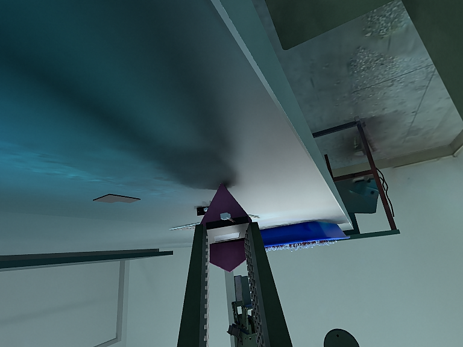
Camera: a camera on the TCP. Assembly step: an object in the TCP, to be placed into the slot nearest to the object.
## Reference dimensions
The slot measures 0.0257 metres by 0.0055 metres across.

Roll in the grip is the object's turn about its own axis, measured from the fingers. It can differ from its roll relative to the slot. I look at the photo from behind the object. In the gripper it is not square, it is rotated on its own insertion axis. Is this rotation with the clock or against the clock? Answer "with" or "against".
against

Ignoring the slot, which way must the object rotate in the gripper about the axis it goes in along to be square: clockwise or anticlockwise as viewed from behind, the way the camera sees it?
clockwise

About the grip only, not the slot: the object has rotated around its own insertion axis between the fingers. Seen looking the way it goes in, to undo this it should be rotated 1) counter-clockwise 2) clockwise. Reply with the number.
2

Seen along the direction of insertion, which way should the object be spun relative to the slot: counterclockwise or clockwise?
It should be spun clockwise.

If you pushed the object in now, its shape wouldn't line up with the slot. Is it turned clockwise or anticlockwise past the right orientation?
It's turned anticlockwise past it.

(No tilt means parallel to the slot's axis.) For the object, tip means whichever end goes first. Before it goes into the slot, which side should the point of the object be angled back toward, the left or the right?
It should be angled back toward the right.

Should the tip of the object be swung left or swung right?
It should be swung right.

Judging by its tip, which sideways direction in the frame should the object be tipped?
Right

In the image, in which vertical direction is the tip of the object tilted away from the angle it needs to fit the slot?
Down

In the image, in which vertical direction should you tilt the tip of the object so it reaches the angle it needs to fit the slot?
Up

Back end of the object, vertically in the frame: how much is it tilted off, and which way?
12°, up
